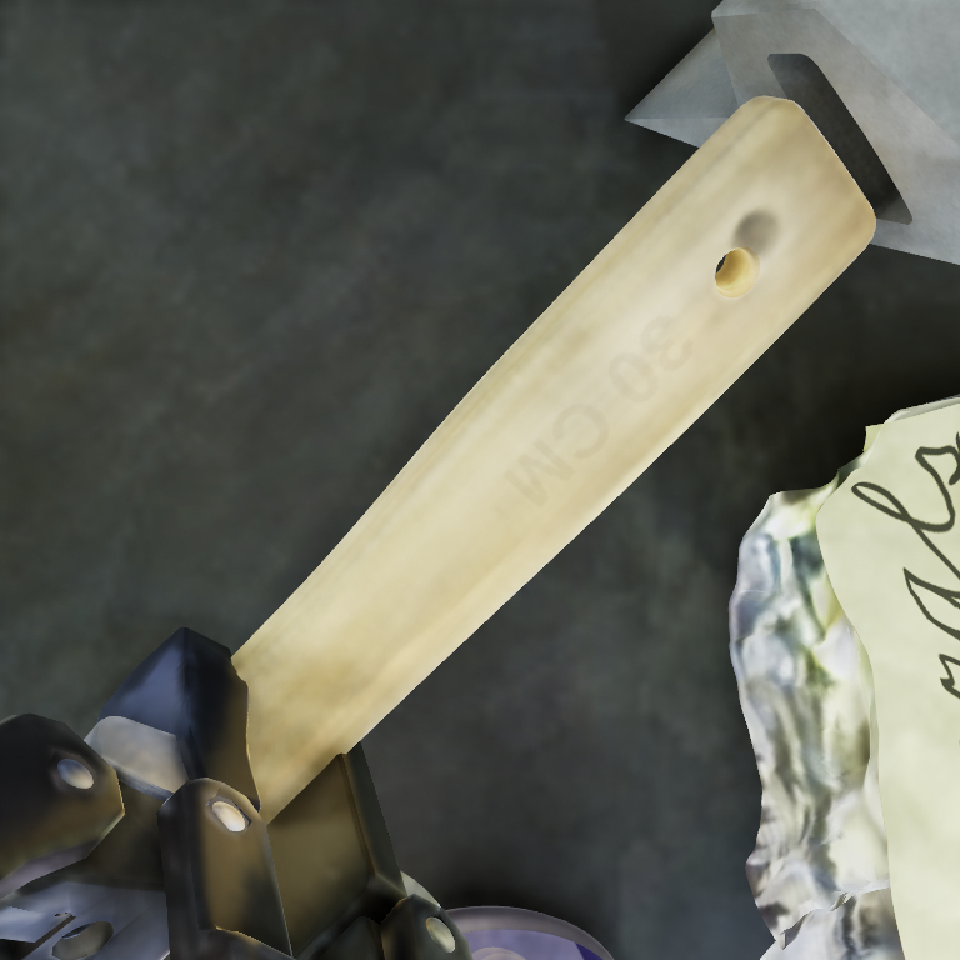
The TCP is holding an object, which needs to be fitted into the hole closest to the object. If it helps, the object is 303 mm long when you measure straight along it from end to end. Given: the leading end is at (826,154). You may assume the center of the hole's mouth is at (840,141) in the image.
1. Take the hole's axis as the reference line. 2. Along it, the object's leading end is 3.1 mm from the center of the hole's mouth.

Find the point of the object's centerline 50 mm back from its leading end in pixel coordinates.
(557,428)
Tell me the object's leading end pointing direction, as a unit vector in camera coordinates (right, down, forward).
[0.70, -0.71, -0.11]
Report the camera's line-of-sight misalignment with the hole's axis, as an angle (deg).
67°
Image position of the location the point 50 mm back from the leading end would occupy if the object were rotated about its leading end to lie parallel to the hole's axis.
(554,425)
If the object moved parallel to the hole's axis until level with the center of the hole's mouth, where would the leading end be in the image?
(843,137)
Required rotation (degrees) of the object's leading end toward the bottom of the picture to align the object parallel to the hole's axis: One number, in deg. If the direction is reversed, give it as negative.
1
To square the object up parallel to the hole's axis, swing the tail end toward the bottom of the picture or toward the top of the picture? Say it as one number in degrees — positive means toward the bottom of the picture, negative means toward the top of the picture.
-1
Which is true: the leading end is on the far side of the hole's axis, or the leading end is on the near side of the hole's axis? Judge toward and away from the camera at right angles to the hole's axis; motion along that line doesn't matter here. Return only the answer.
Near side
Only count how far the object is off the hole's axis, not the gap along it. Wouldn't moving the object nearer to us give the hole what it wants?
No
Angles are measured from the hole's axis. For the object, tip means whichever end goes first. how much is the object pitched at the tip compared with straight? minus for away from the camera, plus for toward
+4°
